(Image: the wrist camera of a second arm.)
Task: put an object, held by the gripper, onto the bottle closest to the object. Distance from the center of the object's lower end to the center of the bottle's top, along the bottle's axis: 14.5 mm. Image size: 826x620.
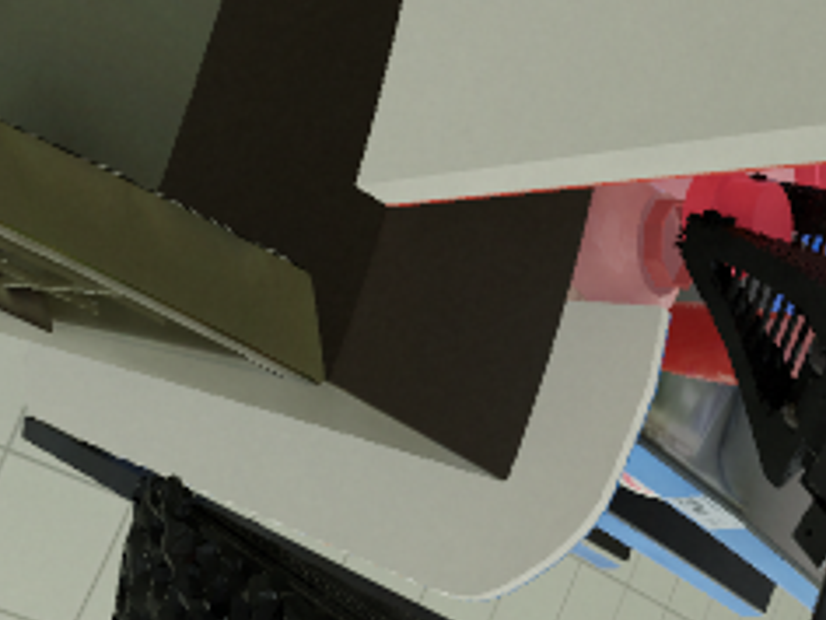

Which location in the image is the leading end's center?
(711, 223)
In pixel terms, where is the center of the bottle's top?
(682, 244)
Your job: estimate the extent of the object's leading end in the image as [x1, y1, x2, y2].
[682, 164, 738, 281]
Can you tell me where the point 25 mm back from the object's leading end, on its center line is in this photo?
(769, 229)
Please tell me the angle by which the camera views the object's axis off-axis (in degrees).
55°
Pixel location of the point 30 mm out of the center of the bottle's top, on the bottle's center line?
(752, 246)
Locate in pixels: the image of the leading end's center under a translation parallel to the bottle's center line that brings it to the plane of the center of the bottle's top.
(678, 222)
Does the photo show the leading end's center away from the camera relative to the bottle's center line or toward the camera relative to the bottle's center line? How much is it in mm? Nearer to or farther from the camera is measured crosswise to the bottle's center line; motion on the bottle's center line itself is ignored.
Hard to tell from this view: probably between 7 mm toward and 4 mm away. I'd look again from closer, or from another side.
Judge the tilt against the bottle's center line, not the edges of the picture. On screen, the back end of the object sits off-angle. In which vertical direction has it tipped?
Down
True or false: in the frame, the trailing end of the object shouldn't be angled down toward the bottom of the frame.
True
